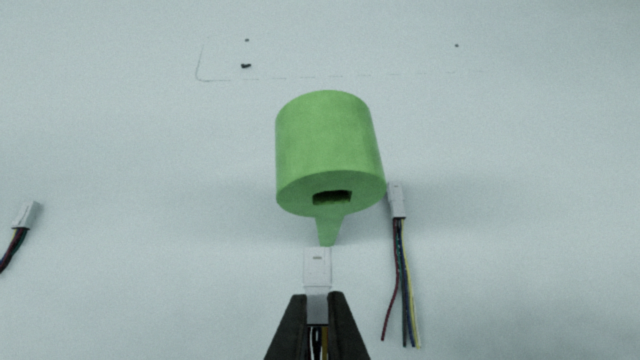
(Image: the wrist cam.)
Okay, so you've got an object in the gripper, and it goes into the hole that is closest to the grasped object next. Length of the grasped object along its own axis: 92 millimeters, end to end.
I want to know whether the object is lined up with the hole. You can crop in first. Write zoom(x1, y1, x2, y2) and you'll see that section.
zoom(200, 130, 410, 340)
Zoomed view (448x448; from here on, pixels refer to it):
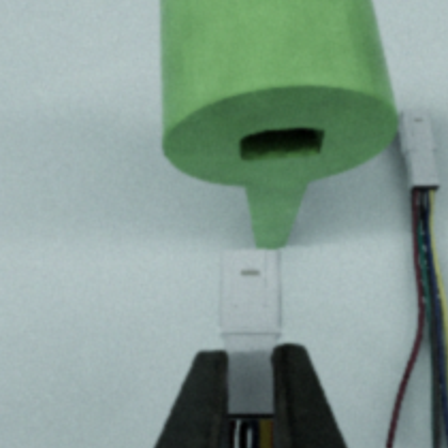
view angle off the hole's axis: 66°
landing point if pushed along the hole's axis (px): (242, 153)
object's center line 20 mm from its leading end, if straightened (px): (261, 372)
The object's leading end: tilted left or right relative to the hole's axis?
right
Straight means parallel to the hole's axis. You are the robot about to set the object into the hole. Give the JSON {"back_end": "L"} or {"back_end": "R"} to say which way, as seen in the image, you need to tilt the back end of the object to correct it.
{"back_end": "R"}
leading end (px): (250, 253)
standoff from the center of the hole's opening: 0.0201 m
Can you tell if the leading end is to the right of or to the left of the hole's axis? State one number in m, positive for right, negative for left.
-0.0079
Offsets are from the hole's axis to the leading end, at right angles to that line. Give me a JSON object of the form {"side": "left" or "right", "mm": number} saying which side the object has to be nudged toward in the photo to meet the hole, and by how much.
{"side": "right", "mm": 7.9}
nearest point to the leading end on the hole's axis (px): (293, 246)
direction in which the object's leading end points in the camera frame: [0.04, -0.88, 0.48]
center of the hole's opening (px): (281, 144)
